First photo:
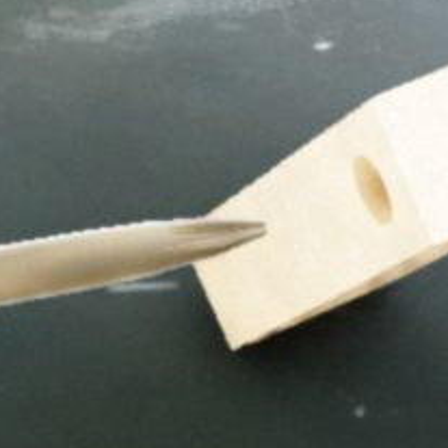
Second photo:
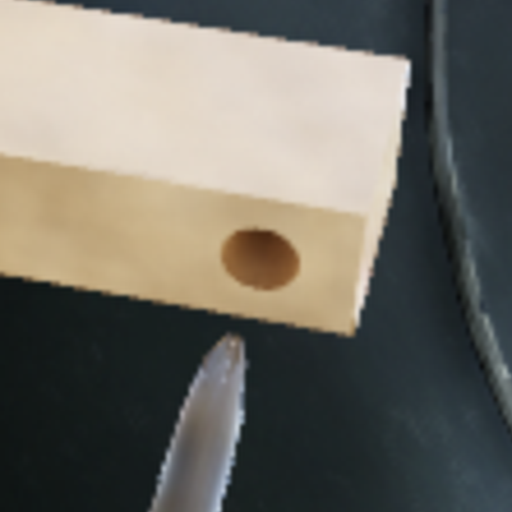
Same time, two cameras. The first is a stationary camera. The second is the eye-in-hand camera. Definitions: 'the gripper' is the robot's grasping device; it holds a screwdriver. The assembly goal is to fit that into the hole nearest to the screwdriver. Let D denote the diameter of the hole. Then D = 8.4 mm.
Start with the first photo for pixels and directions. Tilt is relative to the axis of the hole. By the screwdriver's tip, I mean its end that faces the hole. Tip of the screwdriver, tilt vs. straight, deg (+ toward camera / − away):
-2°

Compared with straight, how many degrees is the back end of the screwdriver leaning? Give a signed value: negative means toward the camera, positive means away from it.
-2°

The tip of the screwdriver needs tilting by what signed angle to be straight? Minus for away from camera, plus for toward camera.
+2°

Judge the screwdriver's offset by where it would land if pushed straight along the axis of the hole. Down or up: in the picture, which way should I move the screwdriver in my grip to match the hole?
down

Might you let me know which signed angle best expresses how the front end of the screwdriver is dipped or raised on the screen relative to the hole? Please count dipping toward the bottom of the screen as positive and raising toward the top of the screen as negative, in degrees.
+12°

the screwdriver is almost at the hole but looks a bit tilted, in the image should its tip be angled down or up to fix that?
its tip should be angled up.
